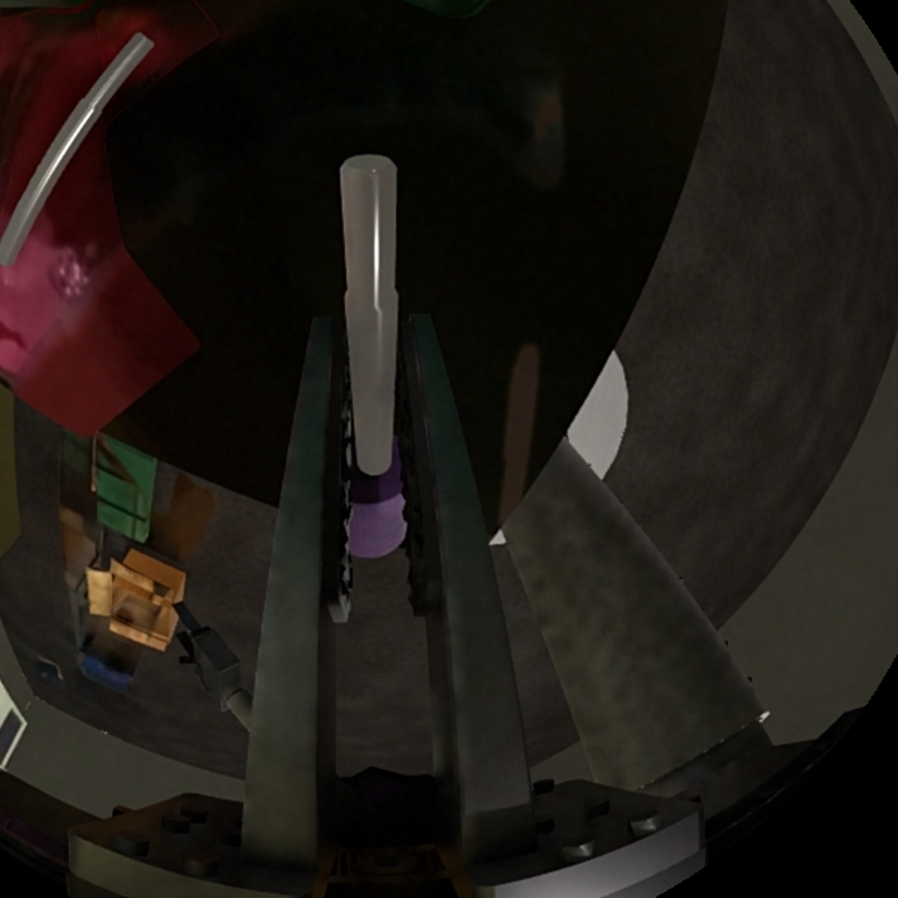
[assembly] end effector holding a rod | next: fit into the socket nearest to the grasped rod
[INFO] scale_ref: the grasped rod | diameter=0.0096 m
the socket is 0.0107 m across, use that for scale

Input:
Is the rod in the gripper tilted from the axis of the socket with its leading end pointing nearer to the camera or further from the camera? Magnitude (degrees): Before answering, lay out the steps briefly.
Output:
If it were straight, the rod would be seen about 35° from end-on
It's seen about 30° from end-on
Its back end leans 35 - 30 = 5° nearer to the camera, so its leading end points further from the camera
Final answer: Further, 5 degrees
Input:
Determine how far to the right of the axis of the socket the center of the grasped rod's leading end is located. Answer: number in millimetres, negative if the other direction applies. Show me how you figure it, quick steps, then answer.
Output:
Leading end at (374, 462), socket at (366, 463)
Gap along the axis ≈ 3.3 mm
Pushed straight in, it lands at (374, 469)
Its miss has a component of 7.4 px to the right
Scale that way ≈ 3.42 px/mm
Offset = 7.4 / 3.42 = 2.2 mm
Final answer: 2.2
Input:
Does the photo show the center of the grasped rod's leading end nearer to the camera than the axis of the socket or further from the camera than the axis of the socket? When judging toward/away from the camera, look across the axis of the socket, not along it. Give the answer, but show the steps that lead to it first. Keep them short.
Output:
Leading end at (374, 462), socket at (366, 463)
Gap along the axis ≈ 3.3 mm
Pushed straight in, it lands at (374, 469)
Its miss has a component of 5.5 px nearer to the camera
Scale that way ≈ 2.78 px/mm
Offset = 5.5 / 2.78 = 2.0 mm
Final answer: Nearer
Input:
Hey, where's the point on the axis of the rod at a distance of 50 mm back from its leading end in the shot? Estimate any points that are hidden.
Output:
(372, 332)
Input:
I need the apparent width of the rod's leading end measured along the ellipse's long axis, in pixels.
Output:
34 px
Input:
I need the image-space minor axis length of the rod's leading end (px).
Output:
28 px
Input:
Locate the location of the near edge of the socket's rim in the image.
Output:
(367, 478)
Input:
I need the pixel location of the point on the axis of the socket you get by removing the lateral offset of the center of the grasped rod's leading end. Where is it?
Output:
(366, 457)
